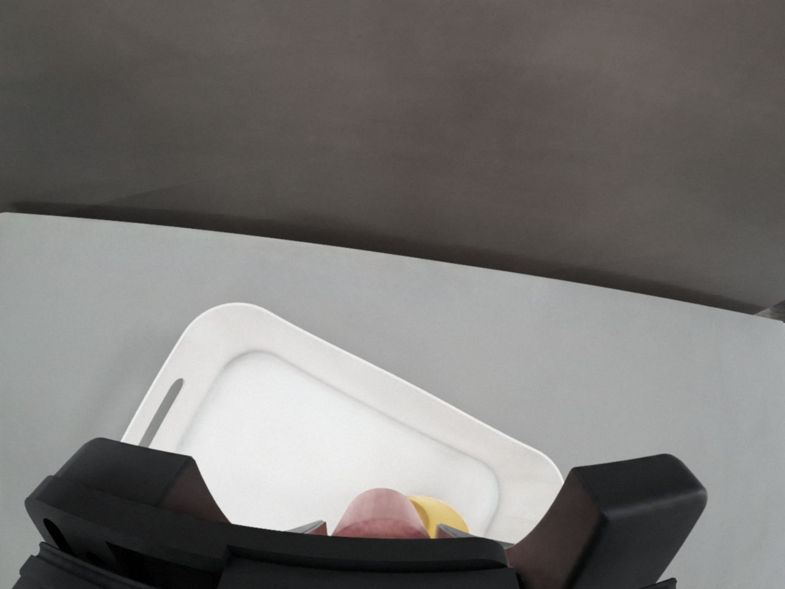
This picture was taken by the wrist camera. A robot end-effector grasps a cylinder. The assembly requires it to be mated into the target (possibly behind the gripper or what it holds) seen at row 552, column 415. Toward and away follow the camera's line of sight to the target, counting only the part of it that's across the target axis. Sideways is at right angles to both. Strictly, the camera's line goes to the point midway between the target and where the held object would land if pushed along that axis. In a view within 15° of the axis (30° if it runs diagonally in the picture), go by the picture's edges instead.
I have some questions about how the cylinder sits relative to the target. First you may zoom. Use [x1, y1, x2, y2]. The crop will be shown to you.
[210, 239, 560, 589]
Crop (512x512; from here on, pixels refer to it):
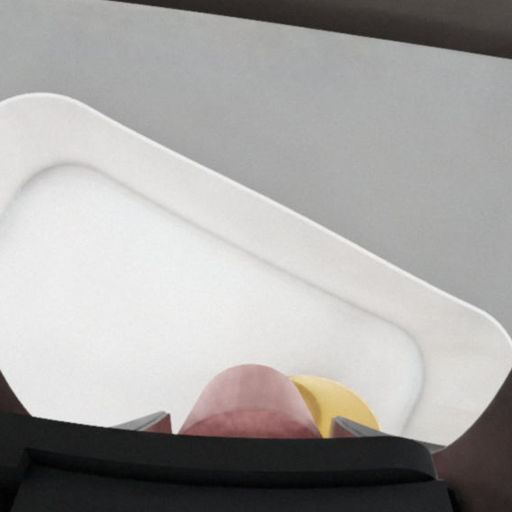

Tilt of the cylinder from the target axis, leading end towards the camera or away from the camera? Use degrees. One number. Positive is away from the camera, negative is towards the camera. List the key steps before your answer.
Leading end at [250, 415]
30 mm back along its center line: [250, 430]
If it were straight, that would be at [261, 431]
The difference has a component of 6.2 px towards the camera
At about 2.61 px/mm, that's 6.2 / 2.61 = 2.4 mm
Its rear end leans asin(2.4 / 30) = 5° that way, so its leading end points away from the camera
Answer: 5

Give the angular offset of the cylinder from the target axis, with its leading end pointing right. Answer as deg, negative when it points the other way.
6

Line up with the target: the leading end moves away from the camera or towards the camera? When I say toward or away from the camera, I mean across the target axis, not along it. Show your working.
Leading end at [250, 415], target at [300, 459]
Gap along the axis ≈ 6.6 mm
Pushed straight in, it lands at [248, 411]
Its miss has a component of 67.8 px towards the camera
Scale that way ≈ 2.19 px/mm
Offset = 67.8 / 2.19 = 31.0 mm
Answer: Away

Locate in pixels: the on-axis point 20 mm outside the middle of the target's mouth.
[311, 472]

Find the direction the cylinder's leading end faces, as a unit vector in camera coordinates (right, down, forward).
[-0.02, 0.37, 0.93]
